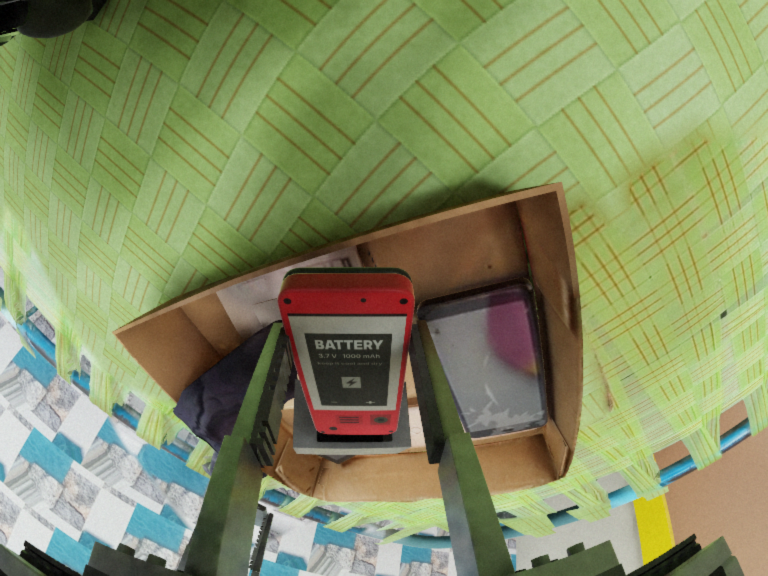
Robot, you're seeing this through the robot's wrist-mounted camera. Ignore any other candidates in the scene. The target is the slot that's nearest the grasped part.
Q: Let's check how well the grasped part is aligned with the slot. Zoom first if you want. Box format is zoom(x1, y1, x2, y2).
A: zoom(210, 200, 500, 490)
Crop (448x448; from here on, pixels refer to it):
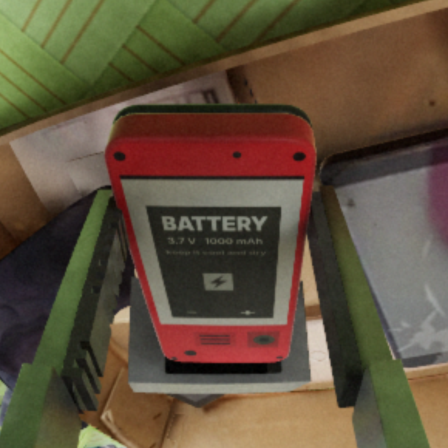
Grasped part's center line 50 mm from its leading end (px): (220, 279)
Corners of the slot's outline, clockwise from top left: (164, 342), (280, 342), (282, 373), (164, 373)
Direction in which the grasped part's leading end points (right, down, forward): [-0.03, 0.75, 0.66]
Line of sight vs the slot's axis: 11°
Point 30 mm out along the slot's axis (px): (232, 344)
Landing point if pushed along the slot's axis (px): (223, 354)

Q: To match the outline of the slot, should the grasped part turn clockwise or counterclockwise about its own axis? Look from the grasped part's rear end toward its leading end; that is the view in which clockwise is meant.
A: Counterclockwise

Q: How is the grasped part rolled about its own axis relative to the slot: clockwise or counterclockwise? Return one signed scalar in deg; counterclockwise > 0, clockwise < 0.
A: -3

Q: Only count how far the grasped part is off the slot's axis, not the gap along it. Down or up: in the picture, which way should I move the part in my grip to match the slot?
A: down

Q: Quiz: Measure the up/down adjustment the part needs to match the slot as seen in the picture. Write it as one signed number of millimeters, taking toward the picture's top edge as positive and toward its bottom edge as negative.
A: -1.7 mm

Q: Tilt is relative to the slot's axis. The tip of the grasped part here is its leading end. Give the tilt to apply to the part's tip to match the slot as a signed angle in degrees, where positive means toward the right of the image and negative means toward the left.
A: -9°

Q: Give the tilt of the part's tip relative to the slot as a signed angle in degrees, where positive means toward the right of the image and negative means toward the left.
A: +9°

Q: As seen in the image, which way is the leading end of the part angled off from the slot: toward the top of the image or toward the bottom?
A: bottom

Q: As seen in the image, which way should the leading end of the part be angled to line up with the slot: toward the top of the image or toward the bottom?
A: top
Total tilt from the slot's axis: 17°
